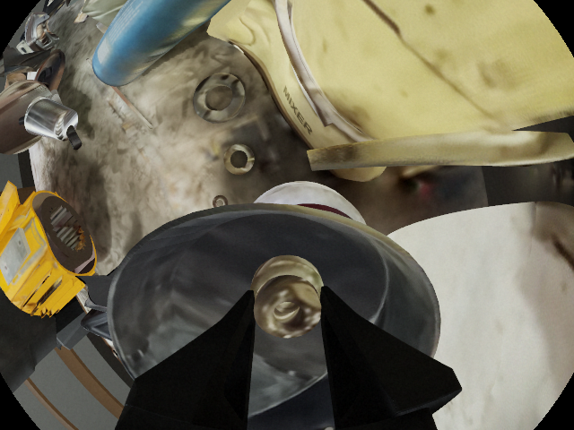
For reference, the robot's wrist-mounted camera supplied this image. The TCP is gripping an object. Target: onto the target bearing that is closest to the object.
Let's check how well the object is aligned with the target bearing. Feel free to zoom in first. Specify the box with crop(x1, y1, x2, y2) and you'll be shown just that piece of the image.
crop(230, 240, 360, 370)
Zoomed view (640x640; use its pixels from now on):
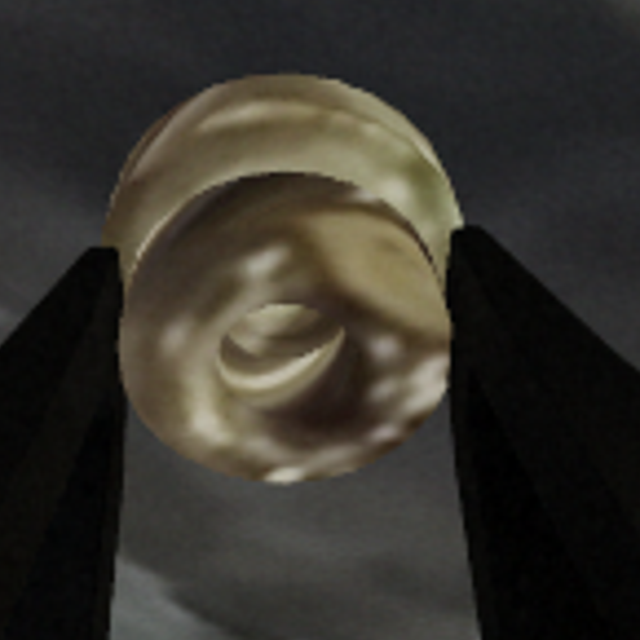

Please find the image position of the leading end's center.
(284, 308)

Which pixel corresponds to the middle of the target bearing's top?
(284, 277)

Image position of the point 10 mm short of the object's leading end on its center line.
(286, 361)

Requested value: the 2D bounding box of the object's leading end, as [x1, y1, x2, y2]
[127, 171, 438, 426]

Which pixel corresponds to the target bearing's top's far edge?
(287, 422)

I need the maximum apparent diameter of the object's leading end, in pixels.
311 px

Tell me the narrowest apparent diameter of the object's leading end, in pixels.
254 px

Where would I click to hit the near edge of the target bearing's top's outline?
(279, 107)

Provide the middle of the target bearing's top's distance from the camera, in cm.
12.2 cm

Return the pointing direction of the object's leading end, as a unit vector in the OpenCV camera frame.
[-0.02, -0.19, 0.98]

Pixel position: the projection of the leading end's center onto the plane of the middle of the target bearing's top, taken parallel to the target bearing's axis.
(283, 306)

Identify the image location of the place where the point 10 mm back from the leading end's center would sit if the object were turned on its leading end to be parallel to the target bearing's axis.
(285, 360)

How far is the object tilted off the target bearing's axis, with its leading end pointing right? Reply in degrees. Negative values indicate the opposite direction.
0

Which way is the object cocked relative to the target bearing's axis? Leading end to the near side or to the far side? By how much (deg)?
near side, 1°

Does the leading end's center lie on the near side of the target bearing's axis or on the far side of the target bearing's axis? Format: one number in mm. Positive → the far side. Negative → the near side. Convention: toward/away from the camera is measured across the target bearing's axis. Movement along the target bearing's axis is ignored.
4

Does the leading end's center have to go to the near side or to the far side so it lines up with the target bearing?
near side

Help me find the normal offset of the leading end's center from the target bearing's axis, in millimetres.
4 mm
